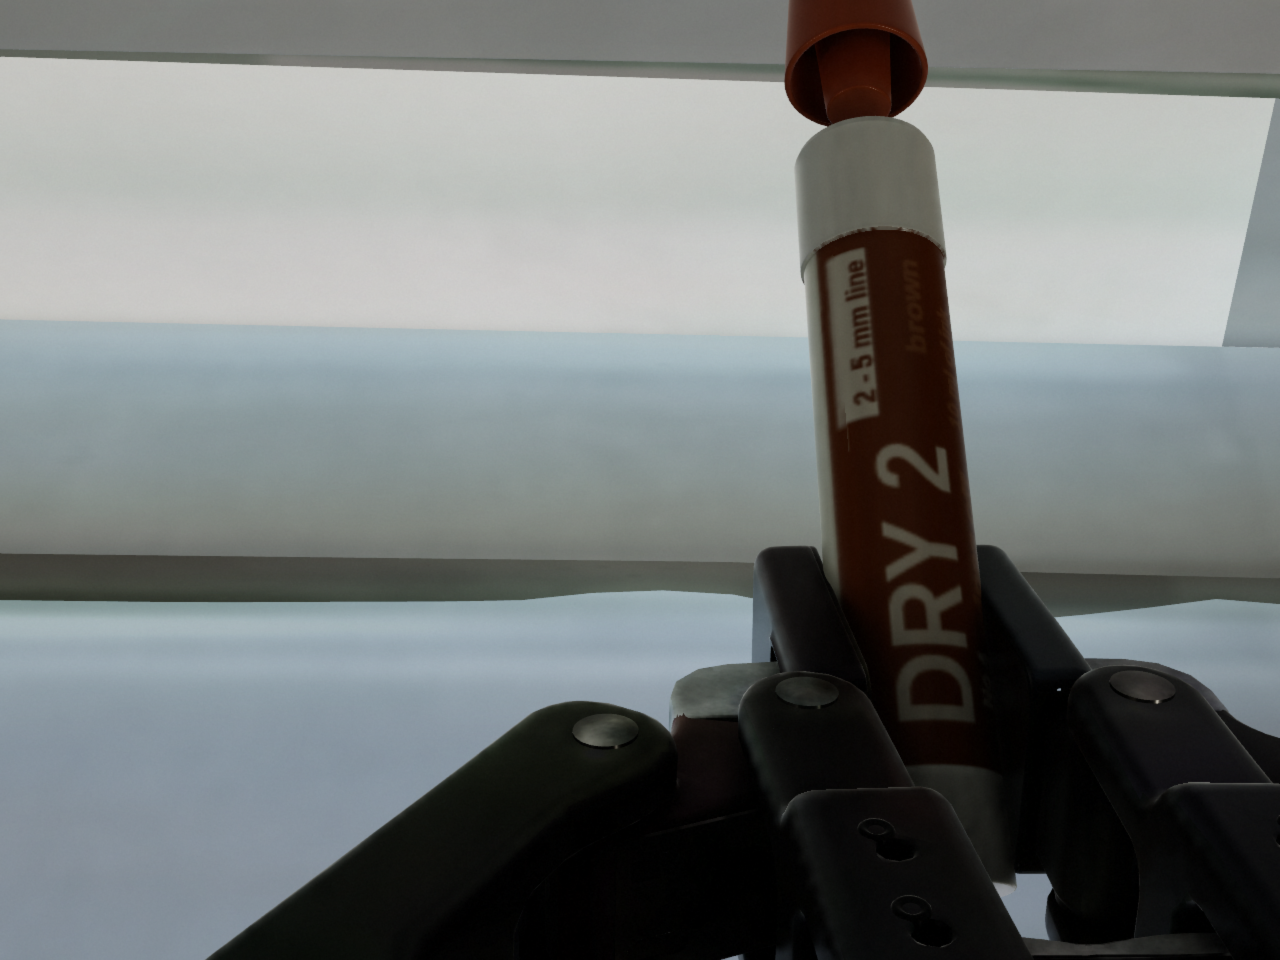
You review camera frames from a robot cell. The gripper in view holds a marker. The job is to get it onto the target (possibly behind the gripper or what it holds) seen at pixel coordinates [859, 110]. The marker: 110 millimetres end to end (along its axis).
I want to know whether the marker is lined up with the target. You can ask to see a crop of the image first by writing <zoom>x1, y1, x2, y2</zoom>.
<zoom>690, 0, 1090, 400</zoom>
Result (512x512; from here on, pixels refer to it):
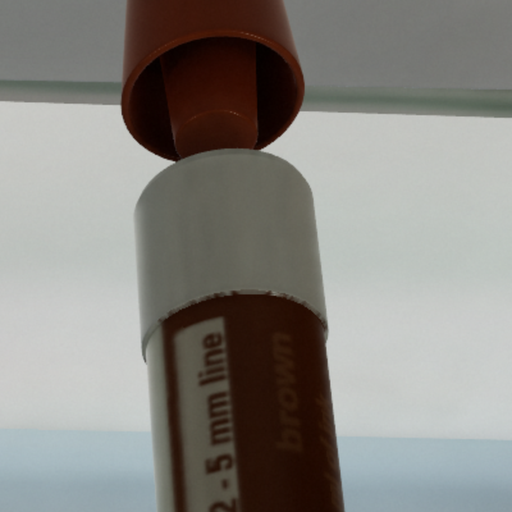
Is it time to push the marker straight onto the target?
Not yet. Swing the marker's tail end 4.0° nearer to the camera, pivoting on its leading end. Then slide it straight on.
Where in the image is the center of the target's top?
[216, 141]
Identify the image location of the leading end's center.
[221, 202]
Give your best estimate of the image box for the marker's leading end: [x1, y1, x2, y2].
[132, 144, 311, 256]
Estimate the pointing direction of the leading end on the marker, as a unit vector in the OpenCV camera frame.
[-0.01, -0.91, 0.42]
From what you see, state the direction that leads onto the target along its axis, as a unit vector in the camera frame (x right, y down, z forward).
[0.00, -0.87, 0.49]
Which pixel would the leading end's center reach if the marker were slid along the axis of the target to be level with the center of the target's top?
[215, 140]
